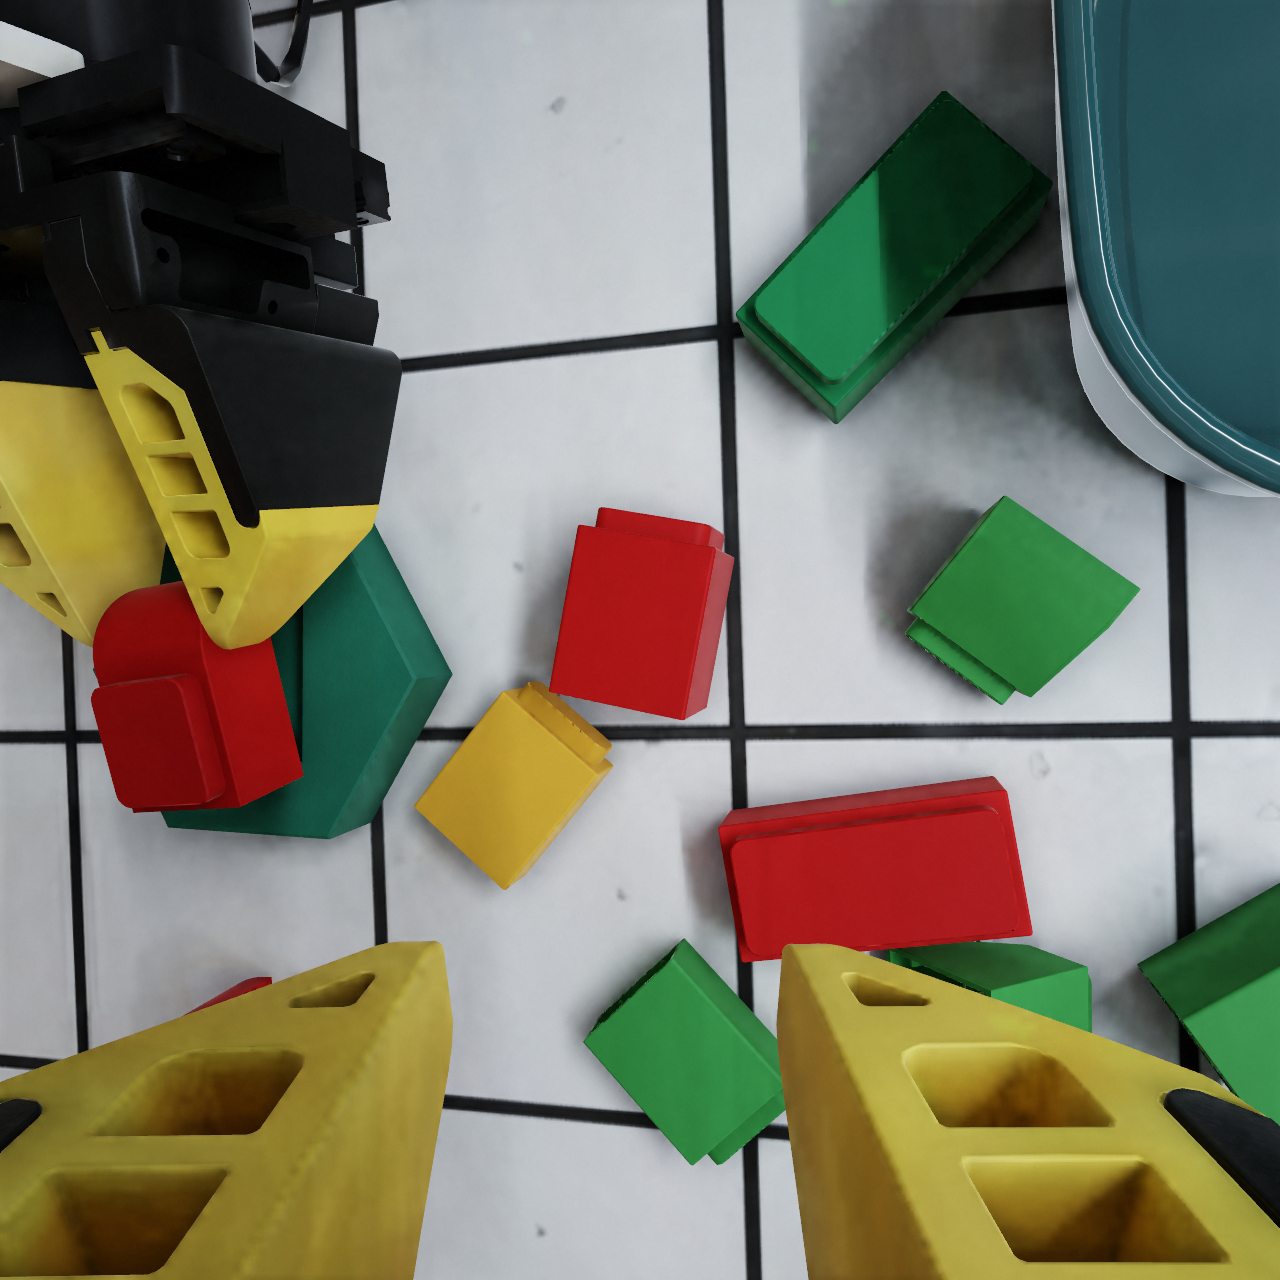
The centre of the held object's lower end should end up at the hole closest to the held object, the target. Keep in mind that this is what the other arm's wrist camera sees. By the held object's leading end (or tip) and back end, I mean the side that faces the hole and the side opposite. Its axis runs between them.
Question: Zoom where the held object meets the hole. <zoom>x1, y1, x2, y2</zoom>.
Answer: <zoom>0, 500, 490, 990</zoom>
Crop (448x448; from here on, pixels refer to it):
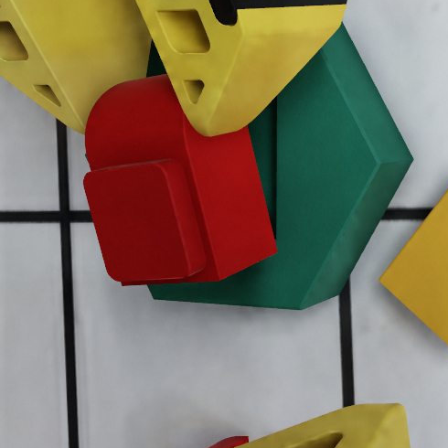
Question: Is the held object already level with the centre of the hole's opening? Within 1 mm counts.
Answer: no
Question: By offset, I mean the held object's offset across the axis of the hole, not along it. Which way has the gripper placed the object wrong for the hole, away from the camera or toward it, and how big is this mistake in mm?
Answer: Toward the camera, 13.5 mm.
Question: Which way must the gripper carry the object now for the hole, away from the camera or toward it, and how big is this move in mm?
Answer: Away from the camera, 13.5 mm.
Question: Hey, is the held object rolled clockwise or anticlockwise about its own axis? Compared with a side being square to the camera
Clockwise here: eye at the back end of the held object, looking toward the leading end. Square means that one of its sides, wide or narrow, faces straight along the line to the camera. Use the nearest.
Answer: clockwise
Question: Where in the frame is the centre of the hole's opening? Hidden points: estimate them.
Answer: (224, 159)
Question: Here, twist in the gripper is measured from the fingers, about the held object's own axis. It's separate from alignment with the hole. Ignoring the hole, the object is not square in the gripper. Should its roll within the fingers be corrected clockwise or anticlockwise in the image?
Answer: Clockwise
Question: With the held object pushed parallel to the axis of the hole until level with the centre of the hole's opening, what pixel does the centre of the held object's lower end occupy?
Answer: (267, 159)
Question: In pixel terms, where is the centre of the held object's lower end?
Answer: (207, 164)
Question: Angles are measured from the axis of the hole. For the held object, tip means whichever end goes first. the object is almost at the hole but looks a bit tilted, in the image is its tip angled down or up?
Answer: its tip is angled up.
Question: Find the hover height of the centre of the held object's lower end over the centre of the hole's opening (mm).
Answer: 25.3 mm
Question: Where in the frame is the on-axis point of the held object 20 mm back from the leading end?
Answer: (140, 185)
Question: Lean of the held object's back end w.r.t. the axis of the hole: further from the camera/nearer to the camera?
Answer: further
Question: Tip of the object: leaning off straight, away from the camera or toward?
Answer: Toward
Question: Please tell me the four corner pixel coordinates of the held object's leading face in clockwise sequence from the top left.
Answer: (137, 79), (232, 61), (278, 252), (183, 259)
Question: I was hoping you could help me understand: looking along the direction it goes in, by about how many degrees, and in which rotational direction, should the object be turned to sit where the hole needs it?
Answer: 8° clockwise
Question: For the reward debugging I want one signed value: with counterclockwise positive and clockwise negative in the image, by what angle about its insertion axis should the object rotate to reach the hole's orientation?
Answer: -8°
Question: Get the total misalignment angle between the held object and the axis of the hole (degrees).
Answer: 13°
